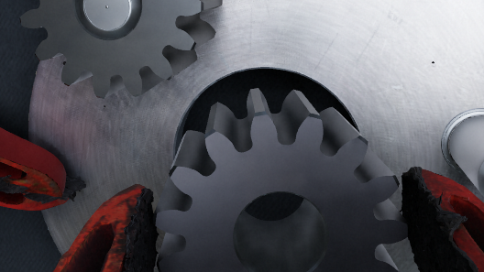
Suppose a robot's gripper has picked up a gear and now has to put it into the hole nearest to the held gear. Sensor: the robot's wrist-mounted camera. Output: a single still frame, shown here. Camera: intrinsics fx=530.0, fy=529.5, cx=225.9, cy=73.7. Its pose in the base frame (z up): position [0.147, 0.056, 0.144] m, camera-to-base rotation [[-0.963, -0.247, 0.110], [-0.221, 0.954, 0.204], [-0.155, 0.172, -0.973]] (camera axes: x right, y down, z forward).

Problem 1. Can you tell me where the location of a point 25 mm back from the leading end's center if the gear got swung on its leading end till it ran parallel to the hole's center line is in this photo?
(259, 242)
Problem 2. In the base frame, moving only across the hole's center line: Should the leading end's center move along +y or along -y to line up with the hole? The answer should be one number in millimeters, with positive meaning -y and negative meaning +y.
-5.5
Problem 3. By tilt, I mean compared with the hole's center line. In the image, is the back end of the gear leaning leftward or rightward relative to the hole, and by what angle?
Rightward, 7°
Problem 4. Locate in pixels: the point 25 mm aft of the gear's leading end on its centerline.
(280, 236)
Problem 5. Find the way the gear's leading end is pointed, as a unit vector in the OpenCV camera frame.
[0.01, -0.13, 0.99]
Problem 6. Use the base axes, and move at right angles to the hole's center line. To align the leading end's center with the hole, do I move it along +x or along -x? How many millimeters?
+x, 2.1 mm
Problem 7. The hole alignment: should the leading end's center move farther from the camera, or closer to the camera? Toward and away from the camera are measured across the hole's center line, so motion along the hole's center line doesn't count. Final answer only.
Farther
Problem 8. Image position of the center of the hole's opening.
(266, 161)
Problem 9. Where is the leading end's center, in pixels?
(270, 186)
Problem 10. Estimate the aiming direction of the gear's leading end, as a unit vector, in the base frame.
[0.13, 0.08, -0.99]
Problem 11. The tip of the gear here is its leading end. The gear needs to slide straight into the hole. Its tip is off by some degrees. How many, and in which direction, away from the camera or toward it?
4 degrees, away from the camera.
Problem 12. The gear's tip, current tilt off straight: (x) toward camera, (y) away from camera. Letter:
y
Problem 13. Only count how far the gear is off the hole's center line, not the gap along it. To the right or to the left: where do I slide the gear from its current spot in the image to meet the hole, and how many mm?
To the left, 2.2 mm
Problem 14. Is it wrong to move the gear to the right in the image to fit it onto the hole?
Yes
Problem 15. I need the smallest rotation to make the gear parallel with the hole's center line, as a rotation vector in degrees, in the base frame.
[-5, 7, 0]
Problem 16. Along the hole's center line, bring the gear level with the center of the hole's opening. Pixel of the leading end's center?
(278, 144)
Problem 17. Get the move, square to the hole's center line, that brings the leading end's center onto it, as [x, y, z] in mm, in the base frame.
[2.1, 5.5, 0.0]
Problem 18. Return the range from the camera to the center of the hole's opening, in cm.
14.4 cm
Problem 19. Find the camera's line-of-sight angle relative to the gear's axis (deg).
20°
